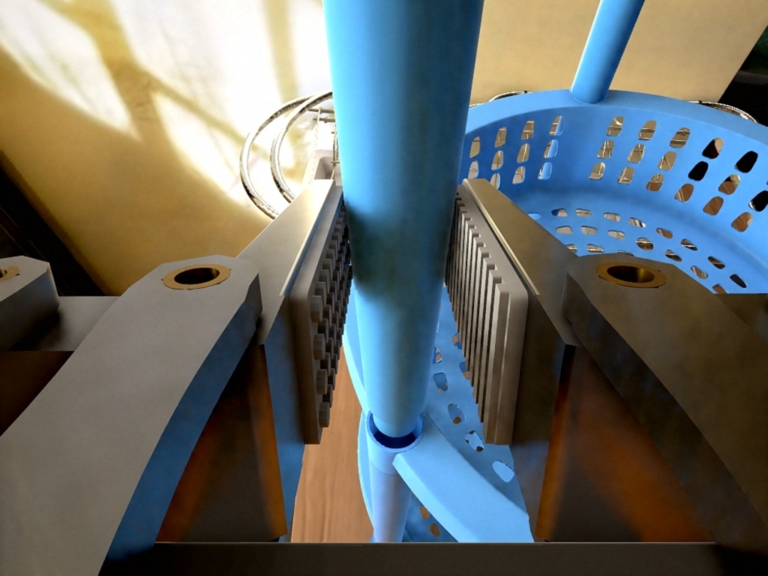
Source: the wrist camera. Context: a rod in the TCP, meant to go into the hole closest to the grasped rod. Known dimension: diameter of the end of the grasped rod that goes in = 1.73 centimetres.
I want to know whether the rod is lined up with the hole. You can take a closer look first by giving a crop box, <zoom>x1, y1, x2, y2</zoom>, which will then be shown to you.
<zoom>330, 350, 460, 480</zoom>
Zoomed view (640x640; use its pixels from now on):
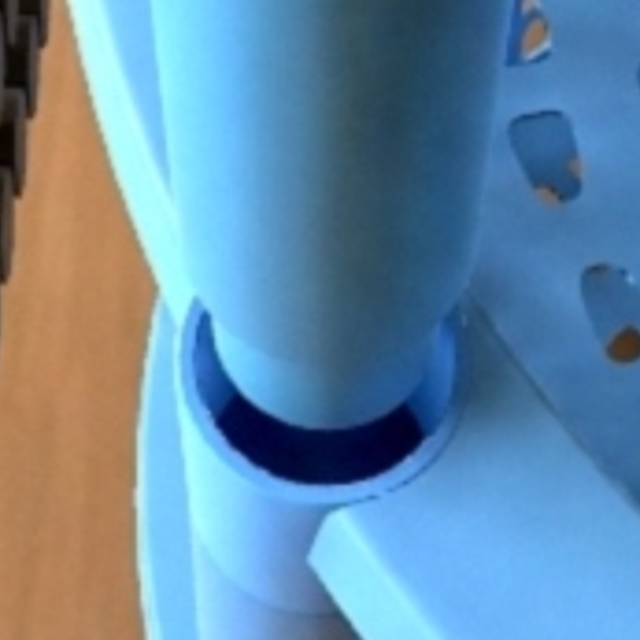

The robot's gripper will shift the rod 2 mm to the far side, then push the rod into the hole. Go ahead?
Not yet. That move goes the wrong way. Move the rod 2 mm to the near side. Then push it straight in.
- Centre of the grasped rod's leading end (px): (326, 321)
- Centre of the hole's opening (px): (325, 356)
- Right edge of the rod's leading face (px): (439, 329)
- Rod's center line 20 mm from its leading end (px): (328, 212)
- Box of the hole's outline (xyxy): [196, 236, 453, 484]
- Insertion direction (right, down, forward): [0.00, 0.58, 0.81]
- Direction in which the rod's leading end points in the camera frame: [0.01, 0.58, 0.81]
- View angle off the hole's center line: 20.7°
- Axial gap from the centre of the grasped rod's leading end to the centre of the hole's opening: 1 mm
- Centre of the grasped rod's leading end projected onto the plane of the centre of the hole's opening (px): (325, 328)
